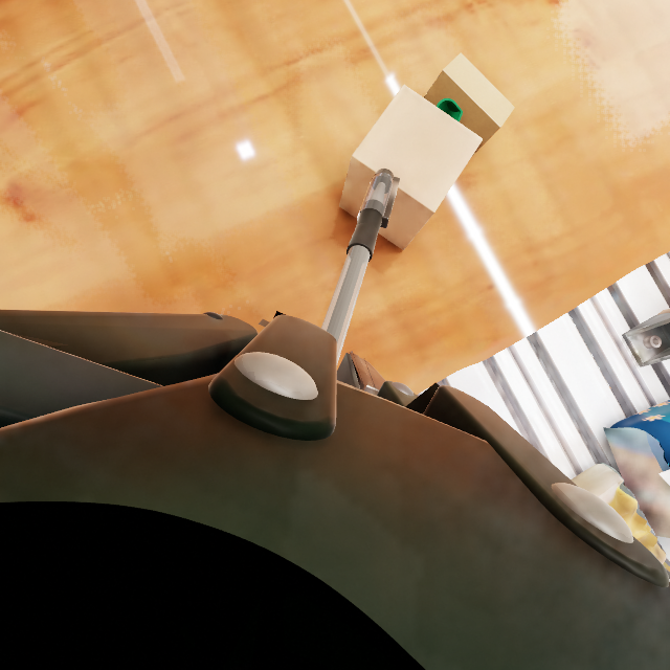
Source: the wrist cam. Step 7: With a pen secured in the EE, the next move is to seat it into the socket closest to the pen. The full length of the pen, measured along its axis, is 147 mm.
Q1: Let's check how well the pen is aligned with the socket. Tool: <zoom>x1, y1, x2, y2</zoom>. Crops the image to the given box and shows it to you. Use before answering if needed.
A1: <zoom>280, 20, 490, 230</zoom>
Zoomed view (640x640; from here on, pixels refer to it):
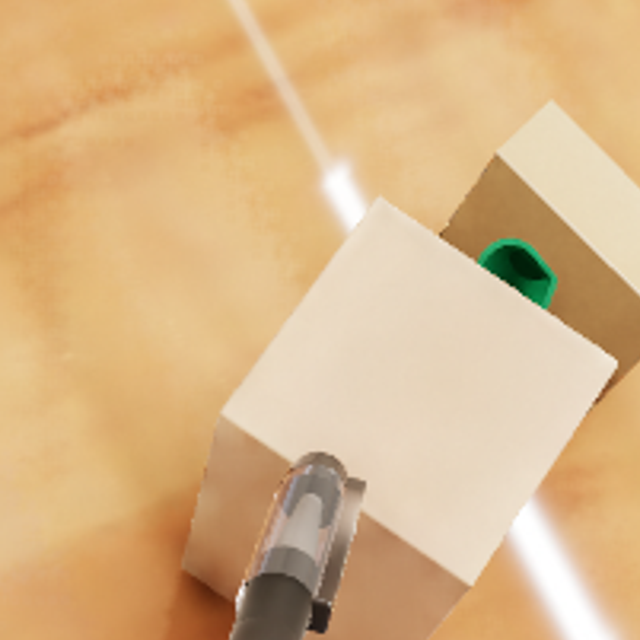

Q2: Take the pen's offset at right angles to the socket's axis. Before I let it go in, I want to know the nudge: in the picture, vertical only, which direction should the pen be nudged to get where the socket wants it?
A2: Down

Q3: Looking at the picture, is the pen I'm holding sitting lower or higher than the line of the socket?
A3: higher

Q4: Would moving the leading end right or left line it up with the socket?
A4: left

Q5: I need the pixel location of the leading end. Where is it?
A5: [325, 481]

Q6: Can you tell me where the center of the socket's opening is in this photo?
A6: [514, 280]

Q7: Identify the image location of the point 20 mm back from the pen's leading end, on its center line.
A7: [306, 541]

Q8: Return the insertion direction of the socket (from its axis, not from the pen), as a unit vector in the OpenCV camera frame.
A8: [0.52, -0.70, 0.49]

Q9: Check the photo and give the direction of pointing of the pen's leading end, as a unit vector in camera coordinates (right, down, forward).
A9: [0.24, -0.75, 0.61]

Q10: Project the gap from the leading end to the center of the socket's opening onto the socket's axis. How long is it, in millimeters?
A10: 104.6 mm

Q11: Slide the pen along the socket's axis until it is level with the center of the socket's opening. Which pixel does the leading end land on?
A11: [536, 249]

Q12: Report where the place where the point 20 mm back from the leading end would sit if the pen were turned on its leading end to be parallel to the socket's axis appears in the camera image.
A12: [272, 540]
